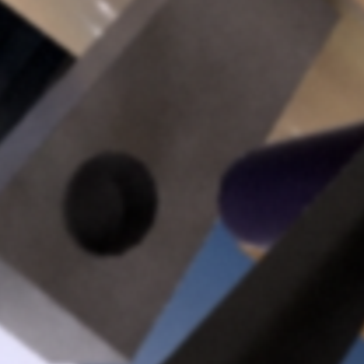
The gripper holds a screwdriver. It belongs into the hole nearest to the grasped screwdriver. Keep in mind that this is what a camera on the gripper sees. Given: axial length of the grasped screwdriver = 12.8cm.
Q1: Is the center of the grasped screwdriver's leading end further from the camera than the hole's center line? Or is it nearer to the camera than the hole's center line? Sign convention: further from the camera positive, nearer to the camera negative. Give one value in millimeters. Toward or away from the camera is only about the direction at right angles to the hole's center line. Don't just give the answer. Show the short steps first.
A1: Leading end at x=248, y=200, hole at x=112, y=202
Gap along the axis ≈ 30.6 mm
Pushed straight in, it lands at x=133, y=226
Its miss has a component of 17.4 px further from the camera
Scale that way ≈ 6.21 px/mm
Offset = 17.4 / 6.21 = 2.8 mm
Answer: 2.8

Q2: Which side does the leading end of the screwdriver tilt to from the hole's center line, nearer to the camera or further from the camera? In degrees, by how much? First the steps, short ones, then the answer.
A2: If it were straight, the screwdriver would be seen about 35° from end-on
It's seen about 42° from end-on
Its tail end leans 42 - 35 = 7° further from the camera, so its leading end points nearer to the camera
Answer: nearer, 7°
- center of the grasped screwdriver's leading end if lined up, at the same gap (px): x=224, y=171
